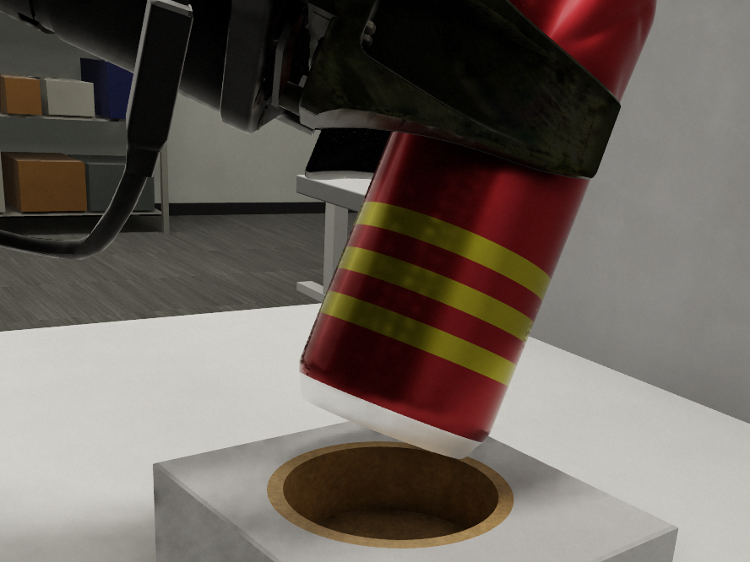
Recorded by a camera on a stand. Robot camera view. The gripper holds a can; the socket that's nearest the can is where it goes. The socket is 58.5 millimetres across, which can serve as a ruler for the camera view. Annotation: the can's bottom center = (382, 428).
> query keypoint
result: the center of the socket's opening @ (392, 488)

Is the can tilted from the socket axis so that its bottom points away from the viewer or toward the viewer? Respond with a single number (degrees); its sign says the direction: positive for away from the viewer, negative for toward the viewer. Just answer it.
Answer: -18
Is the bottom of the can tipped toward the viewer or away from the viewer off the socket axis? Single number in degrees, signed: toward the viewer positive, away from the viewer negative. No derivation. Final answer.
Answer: 18
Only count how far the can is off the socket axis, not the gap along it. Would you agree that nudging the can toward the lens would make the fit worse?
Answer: No
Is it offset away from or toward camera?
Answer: Away
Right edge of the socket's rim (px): (498, 493)
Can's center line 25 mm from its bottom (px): (415, 346)
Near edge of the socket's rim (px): (390, 539)
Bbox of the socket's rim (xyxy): [282, 446, 498, 540]
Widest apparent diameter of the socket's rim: 216 px
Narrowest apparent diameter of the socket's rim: 92 px
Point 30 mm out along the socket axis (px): (398, 384)
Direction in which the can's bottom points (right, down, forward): [-0.37, 0.93, -0.01]
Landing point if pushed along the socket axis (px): (380, 468)
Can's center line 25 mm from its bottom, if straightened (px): (387, 343)
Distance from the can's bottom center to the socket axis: 13.4 mm
